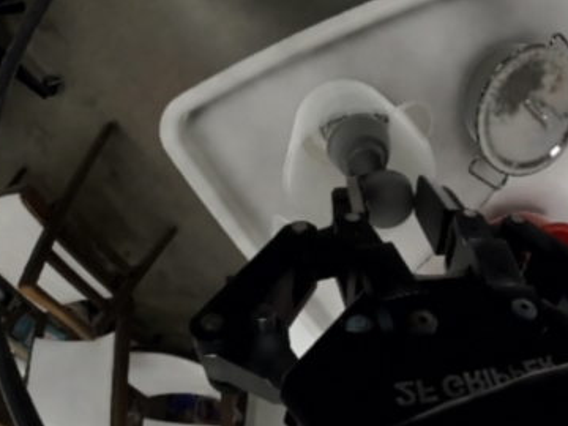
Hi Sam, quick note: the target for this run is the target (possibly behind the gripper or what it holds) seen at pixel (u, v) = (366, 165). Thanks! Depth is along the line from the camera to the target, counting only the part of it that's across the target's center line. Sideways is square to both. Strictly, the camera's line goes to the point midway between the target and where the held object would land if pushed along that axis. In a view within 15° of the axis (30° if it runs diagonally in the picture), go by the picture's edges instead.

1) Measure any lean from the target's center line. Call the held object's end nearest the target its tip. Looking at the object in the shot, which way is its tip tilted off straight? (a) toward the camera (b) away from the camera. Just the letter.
b

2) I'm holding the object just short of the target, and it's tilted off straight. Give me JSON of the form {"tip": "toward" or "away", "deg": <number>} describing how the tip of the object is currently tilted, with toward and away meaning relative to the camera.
{"tip": "away", "deg": 8}

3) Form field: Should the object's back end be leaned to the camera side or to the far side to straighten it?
The back end should be leaned 8° to the far side.

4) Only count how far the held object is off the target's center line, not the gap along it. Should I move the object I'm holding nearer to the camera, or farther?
I should move it nearer.

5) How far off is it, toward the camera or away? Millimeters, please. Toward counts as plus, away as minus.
-6.1 mm

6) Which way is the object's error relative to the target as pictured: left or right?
Right

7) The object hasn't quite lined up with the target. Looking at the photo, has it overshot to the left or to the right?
It has overshot to the right.

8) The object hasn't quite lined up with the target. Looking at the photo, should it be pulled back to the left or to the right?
It should be pulled back to the left.
